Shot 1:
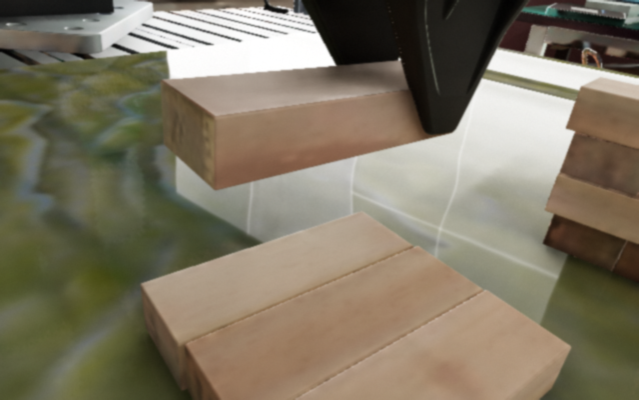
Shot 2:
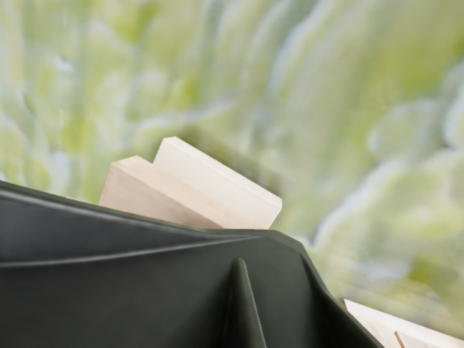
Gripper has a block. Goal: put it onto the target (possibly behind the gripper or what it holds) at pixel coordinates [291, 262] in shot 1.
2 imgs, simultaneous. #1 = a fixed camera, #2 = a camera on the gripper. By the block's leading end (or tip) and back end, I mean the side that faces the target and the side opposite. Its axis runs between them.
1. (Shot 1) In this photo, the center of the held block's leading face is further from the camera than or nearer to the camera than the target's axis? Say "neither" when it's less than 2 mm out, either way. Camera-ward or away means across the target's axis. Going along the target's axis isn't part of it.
further

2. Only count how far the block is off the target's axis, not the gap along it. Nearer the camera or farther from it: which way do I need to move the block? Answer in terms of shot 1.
Nearer the camera.

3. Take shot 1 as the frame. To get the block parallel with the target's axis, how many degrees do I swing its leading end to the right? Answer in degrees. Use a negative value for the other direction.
+1

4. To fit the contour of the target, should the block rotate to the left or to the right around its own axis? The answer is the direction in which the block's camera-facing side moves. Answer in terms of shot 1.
left

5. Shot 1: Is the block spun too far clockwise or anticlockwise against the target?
anticlockwise
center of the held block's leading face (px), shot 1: (325, 138)
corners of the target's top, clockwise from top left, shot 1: (137, 282), (362, 209), (416, 246), (177, 347)
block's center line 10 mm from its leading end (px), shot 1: (330, 100)
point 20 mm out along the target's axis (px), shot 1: (295, 199)
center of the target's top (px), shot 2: (211, 190)
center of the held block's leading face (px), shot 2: (206, 224)
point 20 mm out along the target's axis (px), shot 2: (198, 203)
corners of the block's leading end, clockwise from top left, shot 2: (137, 154), (305, 249), (273, 293), (120, 203)
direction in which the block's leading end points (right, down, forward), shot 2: [0.21, -0.25, 0.94]
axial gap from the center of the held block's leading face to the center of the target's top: 34.6 mm
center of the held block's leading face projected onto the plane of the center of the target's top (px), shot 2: (226, 197)
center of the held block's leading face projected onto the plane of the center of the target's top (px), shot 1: (314, 250)
